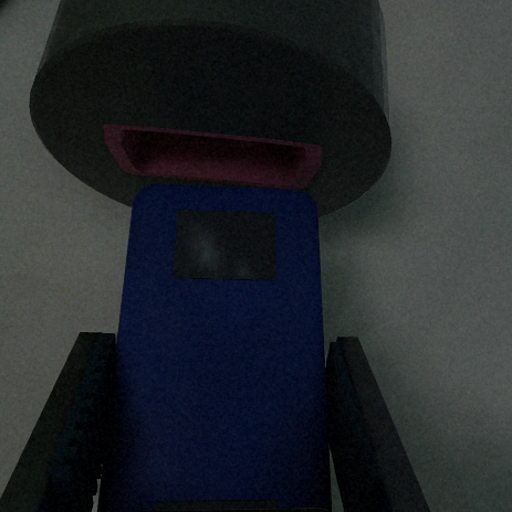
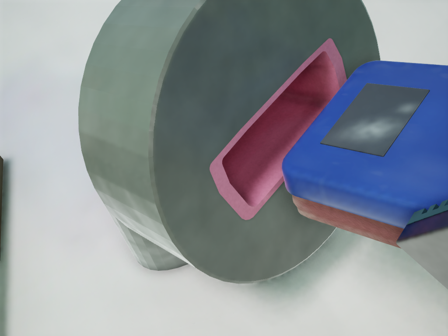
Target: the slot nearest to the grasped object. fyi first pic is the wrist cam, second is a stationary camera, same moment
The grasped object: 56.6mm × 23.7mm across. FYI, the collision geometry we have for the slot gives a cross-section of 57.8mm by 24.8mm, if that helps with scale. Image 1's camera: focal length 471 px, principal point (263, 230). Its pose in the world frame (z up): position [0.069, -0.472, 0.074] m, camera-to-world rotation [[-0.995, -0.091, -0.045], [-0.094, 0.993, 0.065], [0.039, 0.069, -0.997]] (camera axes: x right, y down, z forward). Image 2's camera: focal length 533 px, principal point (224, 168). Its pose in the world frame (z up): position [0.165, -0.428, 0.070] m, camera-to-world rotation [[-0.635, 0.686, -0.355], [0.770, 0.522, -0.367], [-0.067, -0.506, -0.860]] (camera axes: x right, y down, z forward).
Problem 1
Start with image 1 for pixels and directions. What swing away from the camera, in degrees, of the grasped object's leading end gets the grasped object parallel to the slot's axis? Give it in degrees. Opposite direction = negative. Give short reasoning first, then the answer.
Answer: Leading end at (226, 198)
50 mm back along its center line: (221, 358)
If it were straight, that would be at (209, 357)
The difference has a component of 0.6 px away from the camera
At about 0.54 px/mm, that's 0.6 / 0.54 = 1.1 mm
Its back end leans asin(1.1 / 50) = 1° that way, so its leading end points toward the camera
So: 1
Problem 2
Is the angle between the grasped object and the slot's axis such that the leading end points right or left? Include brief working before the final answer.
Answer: Leading end at (226, 198)
50 mm back along its center line: (221, 358)
If it were straight, that would be at (209, 357)
The difference has a component of 12.2 px right
At about 3.6 px/mm, that's 12.2 / 3.6 = 3.4 mm
Its back end leans asin(3.4 / 50) = 4° that way, so its leading end points left
So: left
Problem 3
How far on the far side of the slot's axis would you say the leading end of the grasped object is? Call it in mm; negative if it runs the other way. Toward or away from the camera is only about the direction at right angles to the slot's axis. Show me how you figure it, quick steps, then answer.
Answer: Image 1: leading end at (226, 198), slot at (214, 159)
Image 2: leading end at (326, 135), slot at (288, 128)
Let g be the gap along the axis, d the offset away from image 1's camera, and s the offset to the right in image 1
s ≈ 5.3 mm
In image 1 it looks 11.5 mm out along the axis: 0.85 g + 0.52 d - 0.01 s = 11.5
In image 2 it looks -0.9 mm across the axis (down is positive): 0.68 d - 0.74 s = -0.9
Solving: g = 10.9 mm, d = 4.4 mm
So: 4.4
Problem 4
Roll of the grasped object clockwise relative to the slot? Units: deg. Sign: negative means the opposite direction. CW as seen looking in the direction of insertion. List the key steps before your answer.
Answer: Across its leading end, its midline runs from (146, 194) to (304, 201)
Matched to the slot, that would run from (146, 195) to (304, 200)
So it's rolled about 1° clockwise
So: 1
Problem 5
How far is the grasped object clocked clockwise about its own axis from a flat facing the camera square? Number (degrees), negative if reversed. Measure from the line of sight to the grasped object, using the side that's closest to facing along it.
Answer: 1
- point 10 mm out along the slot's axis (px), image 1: (211, 187)
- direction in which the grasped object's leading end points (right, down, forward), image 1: [0.00, -0.93, 0.37]
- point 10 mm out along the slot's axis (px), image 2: (311, 134)
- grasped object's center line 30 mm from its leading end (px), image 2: (413, 152)
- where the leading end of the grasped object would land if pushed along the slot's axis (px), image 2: (302, 129)
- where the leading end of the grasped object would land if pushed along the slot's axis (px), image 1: (229, 169)
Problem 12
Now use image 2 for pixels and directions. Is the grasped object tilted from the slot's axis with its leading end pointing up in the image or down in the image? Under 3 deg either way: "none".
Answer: none
